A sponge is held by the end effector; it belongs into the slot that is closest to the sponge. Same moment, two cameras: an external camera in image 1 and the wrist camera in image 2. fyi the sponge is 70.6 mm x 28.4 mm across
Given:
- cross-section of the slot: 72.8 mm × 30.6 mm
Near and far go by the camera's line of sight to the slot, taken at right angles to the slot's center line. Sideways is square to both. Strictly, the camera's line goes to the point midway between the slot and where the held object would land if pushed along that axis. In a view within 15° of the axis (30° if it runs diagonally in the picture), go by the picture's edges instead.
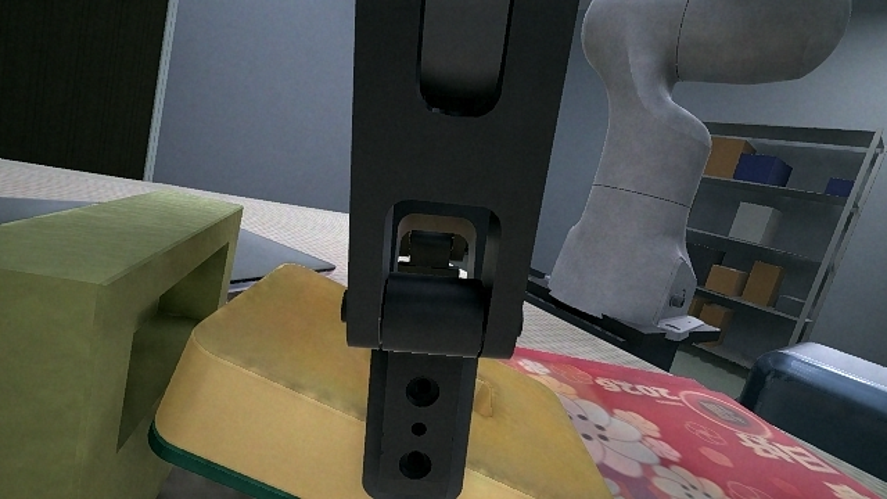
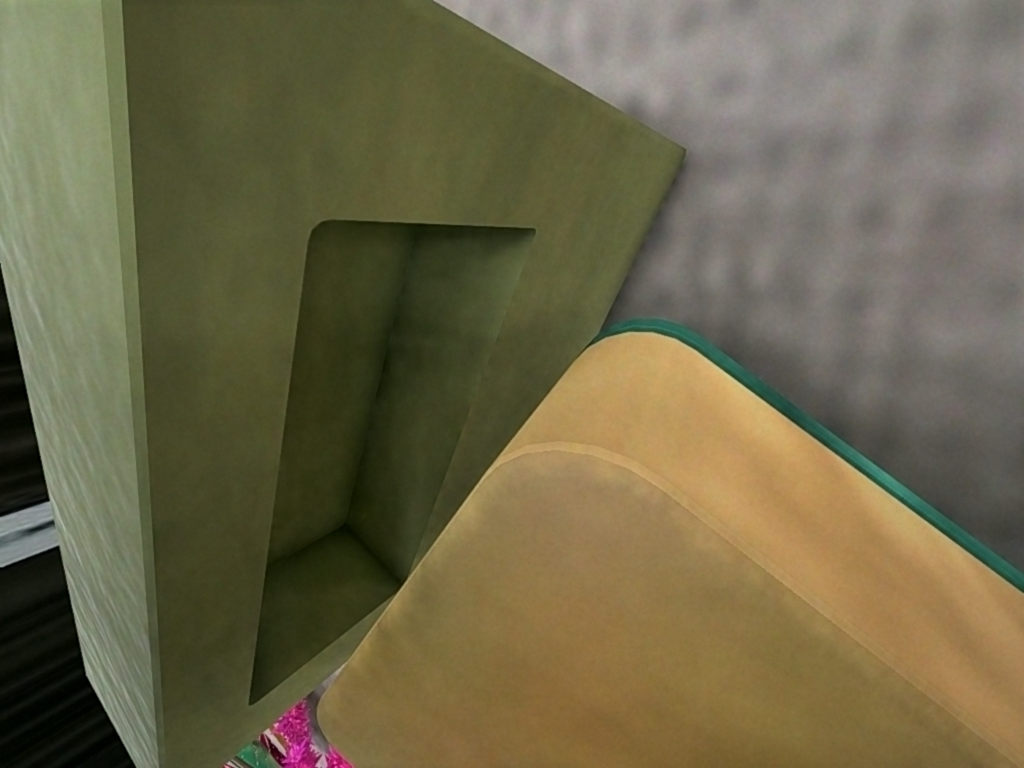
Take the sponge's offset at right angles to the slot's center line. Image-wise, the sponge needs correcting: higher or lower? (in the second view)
Lower
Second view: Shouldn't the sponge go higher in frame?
No
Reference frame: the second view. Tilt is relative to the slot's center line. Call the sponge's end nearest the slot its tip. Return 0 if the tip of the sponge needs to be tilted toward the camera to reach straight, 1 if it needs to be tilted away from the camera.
1
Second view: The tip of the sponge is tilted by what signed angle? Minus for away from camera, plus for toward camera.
+16°
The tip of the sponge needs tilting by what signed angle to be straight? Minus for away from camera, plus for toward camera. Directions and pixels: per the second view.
-16°
